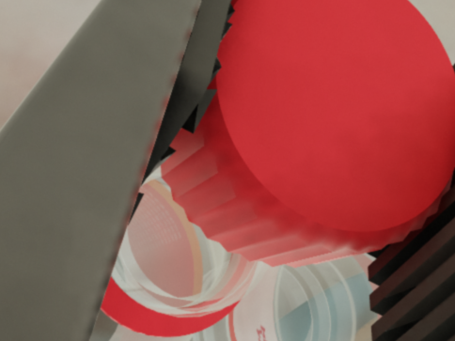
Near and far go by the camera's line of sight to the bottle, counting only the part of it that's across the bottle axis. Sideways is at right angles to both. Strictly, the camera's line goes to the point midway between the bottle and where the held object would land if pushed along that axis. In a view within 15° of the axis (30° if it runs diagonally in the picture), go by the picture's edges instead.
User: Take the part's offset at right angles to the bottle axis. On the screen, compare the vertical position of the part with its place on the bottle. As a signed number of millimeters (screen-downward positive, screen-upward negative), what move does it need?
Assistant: +6.0 mm

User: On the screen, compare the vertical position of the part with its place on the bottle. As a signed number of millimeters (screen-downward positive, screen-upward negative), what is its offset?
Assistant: -6.0 mm
